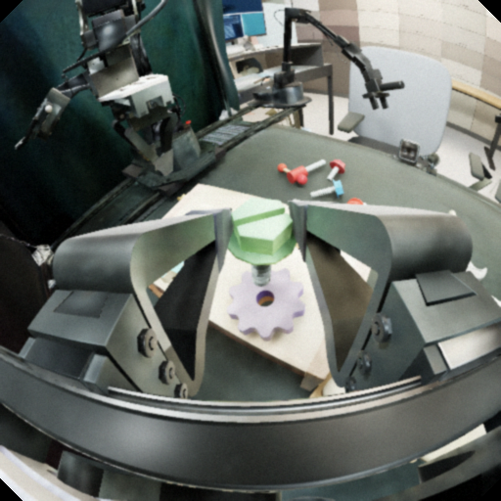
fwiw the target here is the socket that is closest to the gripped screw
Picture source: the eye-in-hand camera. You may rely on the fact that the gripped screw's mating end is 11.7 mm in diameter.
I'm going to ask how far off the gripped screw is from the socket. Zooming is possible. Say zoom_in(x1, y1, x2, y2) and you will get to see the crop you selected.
zoom_in(200, 230, 310, 340)
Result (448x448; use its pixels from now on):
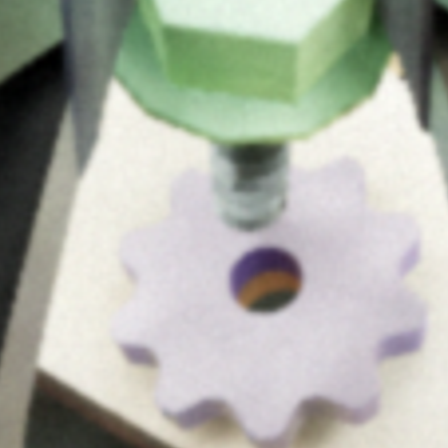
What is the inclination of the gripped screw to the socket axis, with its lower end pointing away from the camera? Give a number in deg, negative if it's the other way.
5
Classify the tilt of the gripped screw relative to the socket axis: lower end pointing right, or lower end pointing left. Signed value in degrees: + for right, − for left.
-7
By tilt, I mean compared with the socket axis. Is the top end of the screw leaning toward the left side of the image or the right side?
Right side
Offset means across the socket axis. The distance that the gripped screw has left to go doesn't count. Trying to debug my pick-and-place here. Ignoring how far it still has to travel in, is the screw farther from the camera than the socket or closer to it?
Farther
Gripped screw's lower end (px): x=246, y=203
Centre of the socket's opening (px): x=265, y=279
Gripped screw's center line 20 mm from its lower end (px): x=246, y=135
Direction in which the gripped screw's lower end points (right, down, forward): [0.04, 0.58, 0.82]
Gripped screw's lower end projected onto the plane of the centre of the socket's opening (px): x=254, y=231
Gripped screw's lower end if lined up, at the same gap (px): x=258, y=252
